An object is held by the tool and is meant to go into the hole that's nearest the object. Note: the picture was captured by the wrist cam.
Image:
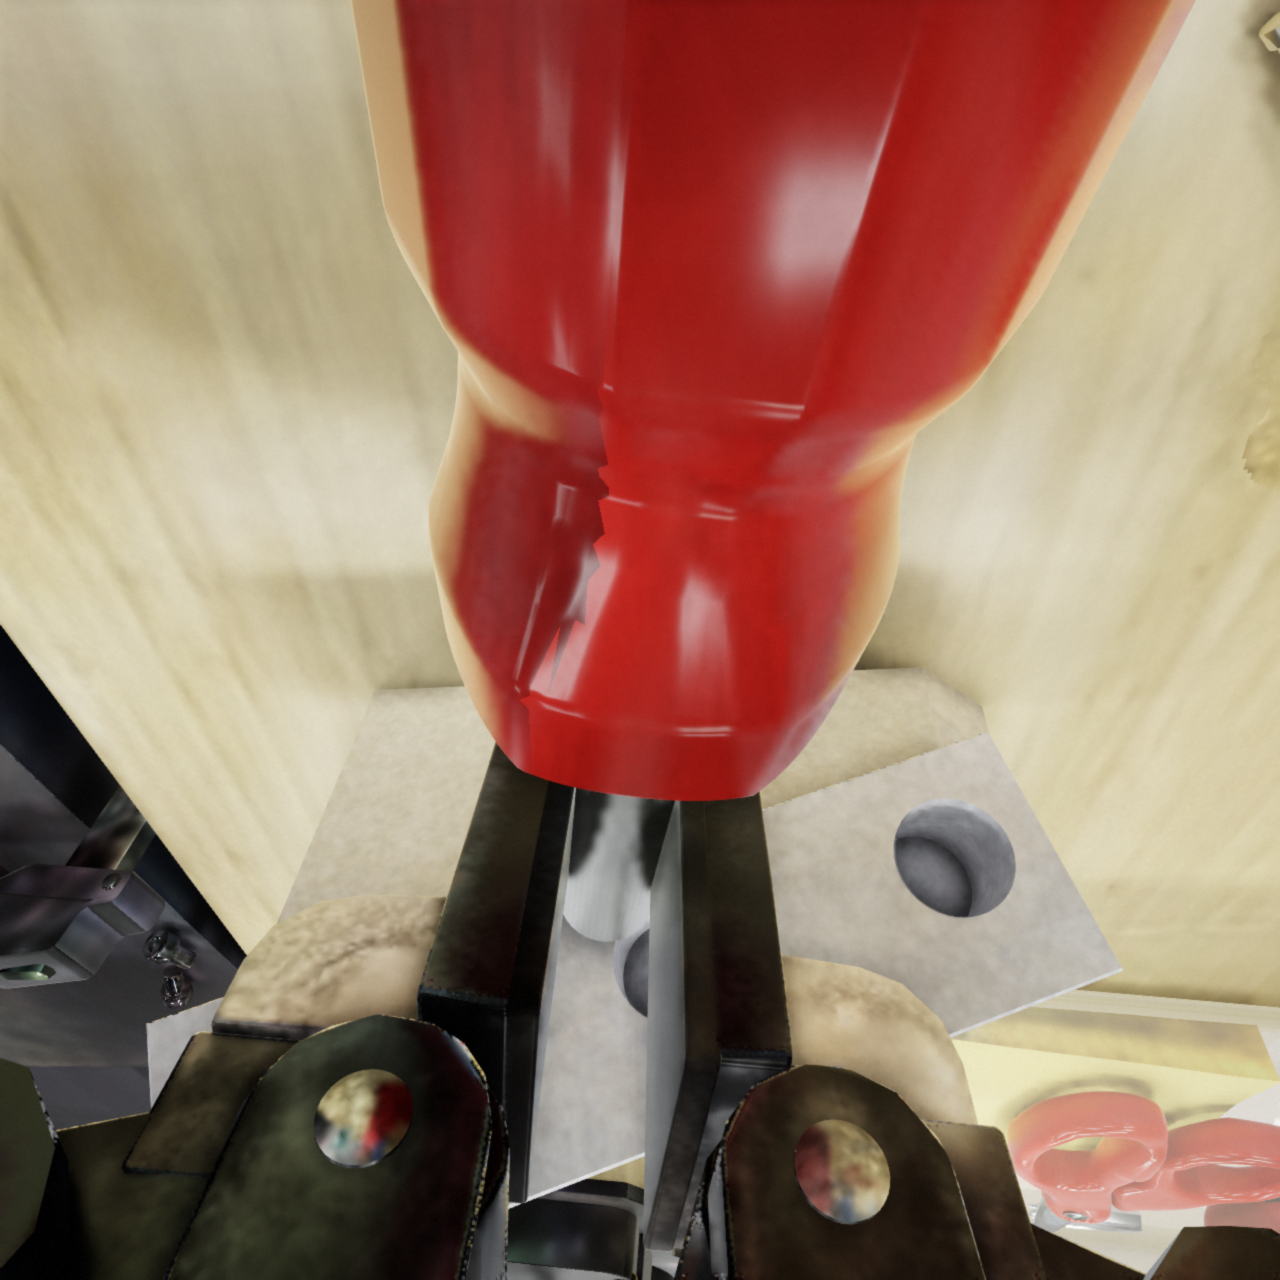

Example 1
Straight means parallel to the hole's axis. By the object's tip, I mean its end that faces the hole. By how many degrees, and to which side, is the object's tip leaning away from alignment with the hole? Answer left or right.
8 degrees, left
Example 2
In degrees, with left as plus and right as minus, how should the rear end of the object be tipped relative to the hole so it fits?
+8°
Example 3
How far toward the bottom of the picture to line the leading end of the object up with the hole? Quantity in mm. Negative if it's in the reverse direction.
7
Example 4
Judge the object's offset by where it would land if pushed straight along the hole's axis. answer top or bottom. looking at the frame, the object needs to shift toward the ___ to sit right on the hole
bottom
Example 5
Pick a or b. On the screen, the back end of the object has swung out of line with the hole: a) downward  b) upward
b
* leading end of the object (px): (606, 895)
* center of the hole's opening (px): (674, 957)
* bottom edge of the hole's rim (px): (675, 1024)
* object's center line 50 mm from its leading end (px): (647, 639)
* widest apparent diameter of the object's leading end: 95 px
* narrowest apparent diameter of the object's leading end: 92 px
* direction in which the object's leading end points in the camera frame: [-0.09, 0.60, 0.80]
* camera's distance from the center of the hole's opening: 10.7 cm
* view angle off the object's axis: 21 degrees
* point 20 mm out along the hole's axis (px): (671, 928)
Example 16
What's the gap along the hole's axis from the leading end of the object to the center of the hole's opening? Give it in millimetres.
Hard to tell from nearly end-on: roughly 0 to 11 mm. A side view would help.
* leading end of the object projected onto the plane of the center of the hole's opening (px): (608, 900)
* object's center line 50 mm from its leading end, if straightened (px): (542, 742)
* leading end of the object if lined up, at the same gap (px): (673, 954)
